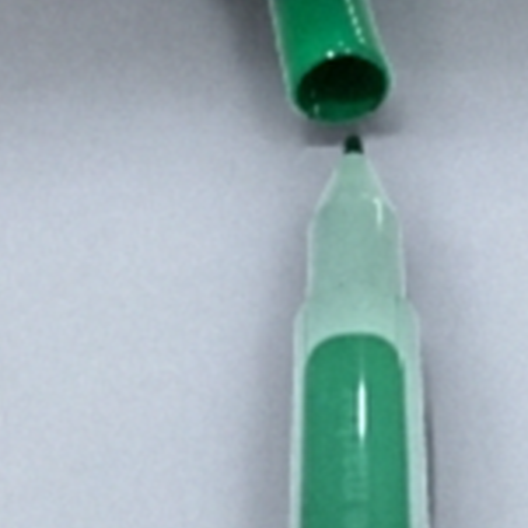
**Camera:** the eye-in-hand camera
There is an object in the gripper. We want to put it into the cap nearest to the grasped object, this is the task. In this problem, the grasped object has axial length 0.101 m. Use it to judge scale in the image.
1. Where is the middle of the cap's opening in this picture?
(341, 89)
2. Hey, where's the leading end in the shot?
(353, 129)
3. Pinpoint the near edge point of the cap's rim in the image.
(332, 57)
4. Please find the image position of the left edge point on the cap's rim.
(297, 101)
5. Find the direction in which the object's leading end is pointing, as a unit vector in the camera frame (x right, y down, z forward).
[0.02, -0.87, 0.49]
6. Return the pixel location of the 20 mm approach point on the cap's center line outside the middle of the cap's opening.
(384, 244)
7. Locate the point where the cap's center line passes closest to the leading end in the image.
(347, 110)
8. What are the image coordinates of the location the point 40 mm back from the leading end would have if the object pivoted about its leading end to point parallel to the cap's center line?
(447, 494)
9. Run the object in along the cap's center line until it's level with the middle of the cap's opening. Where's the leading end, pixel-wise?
(347, 108)
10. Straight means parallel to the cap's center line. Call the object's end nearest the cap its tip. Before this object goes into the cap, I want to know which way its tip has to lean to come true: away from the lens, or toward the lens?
Toward the lens
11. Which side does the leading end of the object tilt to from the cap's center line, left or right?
right
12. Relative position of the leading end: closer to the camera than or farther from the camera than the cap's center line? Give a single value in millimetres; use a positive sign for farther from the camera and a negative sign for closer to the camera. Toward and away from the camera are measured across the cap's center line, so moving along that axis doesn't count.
+3
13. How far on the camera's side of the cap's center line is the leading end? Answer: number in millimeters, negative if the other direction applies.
-3
